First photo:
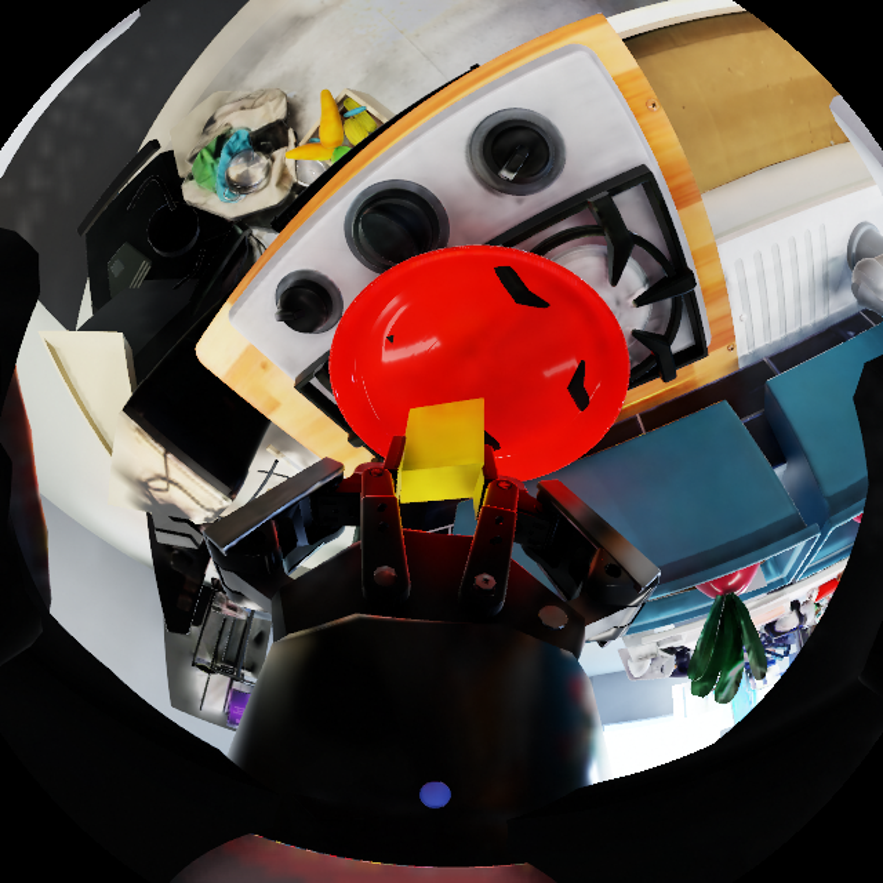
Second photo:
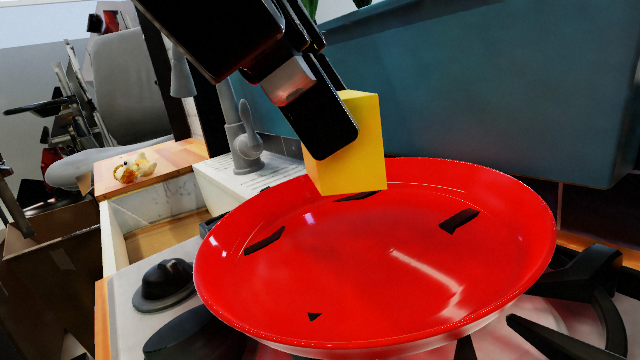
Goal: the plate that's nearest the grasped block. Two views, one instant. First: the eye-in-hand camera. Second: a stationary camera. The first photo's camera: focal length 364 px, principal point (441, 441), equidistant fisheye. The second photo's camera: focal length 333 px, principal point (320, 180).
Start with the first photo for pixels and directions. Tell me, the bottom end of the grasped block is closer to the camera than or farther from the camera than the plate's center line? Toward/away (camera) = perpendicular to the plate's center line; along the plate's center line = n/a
closer
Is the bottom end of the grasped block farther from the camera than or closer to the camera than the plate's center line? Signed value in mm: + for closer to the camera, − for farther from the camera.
4
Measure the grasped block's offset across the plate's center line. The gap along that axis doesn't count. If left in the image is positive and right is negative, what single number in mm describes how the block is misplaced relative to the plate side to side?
+19 mm
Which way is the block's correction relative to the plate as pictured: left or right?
Right
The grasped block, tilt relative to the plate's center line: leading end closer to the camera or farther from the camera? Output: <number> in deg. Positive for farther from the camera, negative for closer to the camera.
-2
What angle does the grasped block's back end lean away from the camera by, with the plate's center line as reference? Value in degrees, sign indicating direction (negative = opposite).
2
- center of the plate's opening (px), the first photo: (479, 396)
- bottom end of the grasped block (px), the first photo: (444, 422)
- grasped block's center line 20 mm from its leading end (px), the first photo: (441, 451)
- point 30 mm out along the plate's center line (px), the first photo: (478, 433)
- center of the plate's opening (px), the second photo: (358, 212)
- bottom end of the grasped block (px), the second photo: (341, 179)
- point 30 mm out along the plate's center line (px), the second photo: (349, 162)
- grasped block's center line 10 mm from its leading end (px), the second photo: (339, 160)
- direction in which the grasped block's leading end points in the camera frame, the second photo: [0.16, 0.93, 0.33]
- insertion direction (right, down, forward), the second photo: [0.19, 0.92, 0.34]
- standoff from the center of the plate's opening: 28 mm
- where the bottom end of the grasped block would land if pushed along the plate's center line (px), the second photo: (351, 229)
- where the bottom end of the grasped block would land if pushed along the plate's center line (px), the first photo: (447, 388)
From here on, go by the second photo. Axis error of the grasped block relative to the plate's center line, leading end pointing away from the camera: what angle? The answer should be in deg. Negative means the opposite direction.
-1
